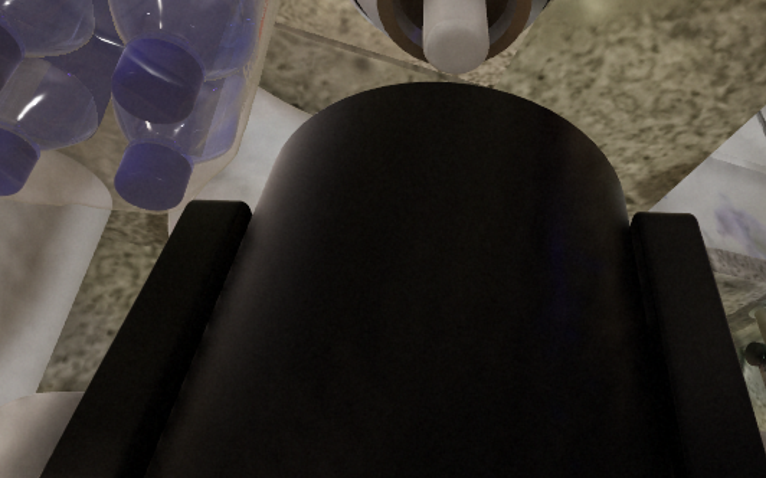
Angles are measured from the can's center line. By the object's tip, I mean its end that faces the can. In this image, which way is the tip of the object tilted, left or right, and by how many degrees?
Right, 5 degrees

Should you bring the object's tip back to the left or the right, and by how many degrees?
The left, 5°

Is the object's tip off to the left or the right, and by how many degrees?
The right, 5°

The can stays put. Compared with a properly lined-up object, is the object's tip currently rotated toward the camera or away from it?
The tip is rotated 7° away from the camera.

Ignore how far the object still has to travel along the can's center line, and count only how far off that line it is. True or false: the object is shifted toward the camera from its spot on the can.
False

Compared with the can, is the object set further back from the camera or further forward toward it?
Further back

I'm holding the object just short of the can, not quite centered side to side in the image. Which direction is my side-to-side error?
Leftward.
